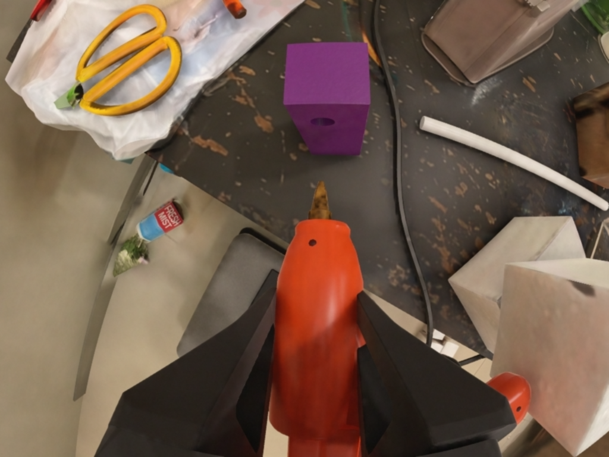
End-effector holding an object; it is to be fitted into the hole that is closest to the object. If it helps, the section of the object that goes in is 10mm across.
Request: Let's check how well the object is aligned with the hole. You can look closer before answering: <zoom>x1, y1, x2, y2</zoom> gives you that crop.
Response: <zoom>220, 60, 440, 280</zoom>
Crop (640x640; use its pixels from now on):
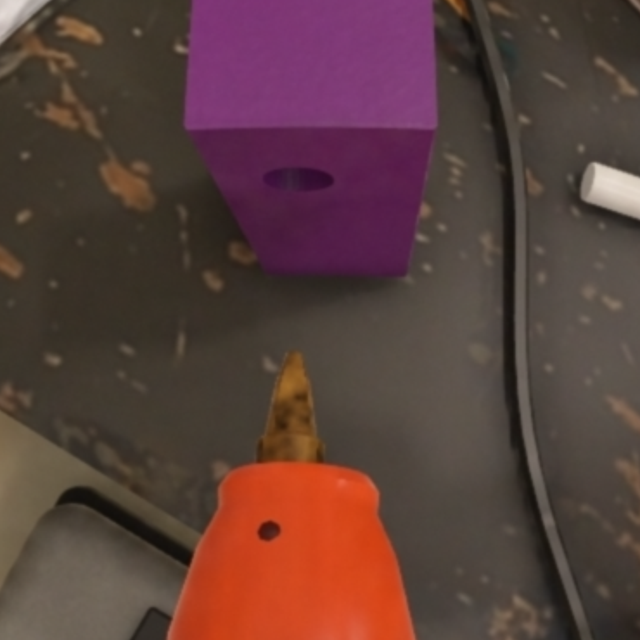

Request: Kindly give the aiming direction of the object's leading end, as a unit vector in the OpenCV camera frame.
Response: [0.06, -0.97, 0.22]

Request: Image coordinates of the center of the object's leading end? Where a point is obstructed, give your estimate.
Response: (294, 354)

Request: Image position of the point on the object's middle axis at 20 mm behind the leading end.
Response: (288, 485)

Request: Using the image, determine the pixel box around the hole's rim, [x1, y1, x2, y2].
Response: [262, 167, 334, 191]

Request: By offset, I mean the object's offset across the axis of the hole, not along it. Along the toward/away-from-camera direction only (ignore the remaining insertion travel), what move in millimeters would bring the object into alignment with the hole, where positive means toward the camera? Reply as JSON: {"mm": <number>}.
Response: {"mm": -2}

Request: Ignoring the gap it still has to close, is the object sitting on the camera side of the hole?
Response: Yes

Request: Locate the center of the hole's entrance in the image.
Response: (298, 179)

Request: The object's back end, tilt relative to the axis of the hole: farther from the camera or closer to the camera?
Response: Closer

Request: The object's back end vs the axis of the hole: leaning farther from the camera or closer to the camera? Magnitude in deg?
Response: 15° closer

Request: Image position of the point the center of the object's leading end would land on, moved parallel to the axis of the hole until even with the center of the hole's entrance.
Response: (299, 174)
